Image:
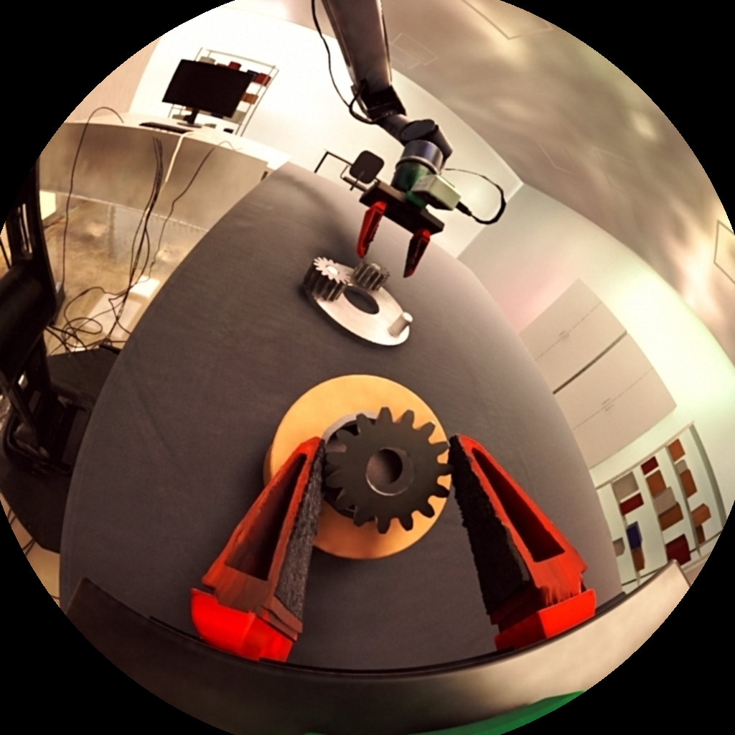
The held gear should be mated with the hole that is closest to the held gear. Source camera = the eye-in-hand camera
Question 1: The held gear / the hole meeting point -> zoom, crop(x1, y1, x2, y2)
crop(270, 400, 440, 570)
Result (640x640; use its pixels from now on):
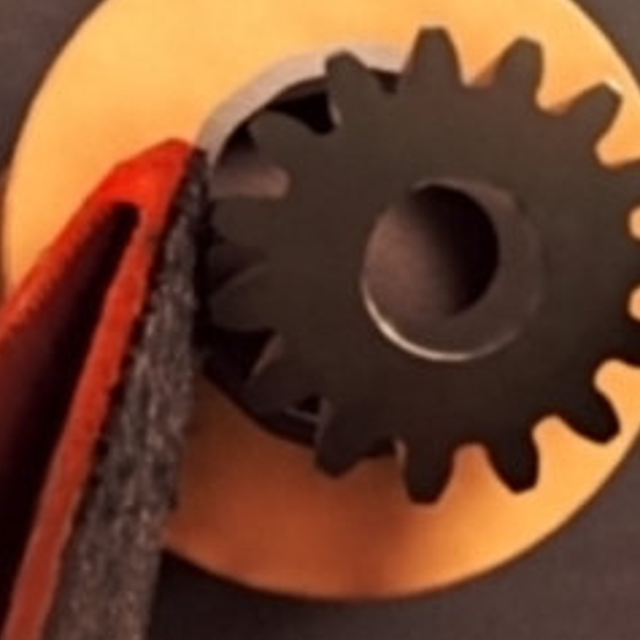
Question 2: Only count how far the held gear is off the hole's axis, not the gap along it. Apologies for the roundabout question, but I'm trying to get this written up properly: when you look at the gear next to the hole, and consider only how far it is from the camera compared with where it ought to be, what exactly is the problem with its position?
It's too far from the camera
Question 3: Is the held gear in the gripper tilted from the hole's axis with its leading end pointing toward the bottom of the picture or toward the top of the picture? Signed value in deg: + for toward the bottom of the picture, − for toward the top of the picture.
-4
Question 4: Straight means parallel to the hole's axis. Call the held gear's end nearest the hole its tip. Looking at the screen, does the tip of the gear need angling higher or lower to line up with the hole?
Lower
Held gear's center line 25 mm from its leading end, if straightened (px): (536, 235)
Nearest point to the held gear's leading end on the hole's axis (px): (404, 243)
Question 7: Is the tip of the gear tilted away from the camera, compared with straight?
Yes
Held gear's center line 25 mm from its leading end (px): (454, 268)
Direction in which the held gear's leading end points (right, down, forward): [-0.02, 0.31, 0.95]
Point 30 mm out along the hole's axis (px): (489, 228)
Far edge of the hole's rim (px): (544, 220)
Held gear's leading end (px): (429, 252)
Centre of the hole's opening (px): (379, 248)
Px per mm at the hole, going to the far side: 8.3
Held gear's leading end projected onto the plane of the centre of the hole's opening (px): (403, 256)
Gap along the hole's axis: 8.3 mm
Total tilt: 18°
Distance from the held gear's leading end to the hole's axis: 3.1 mm
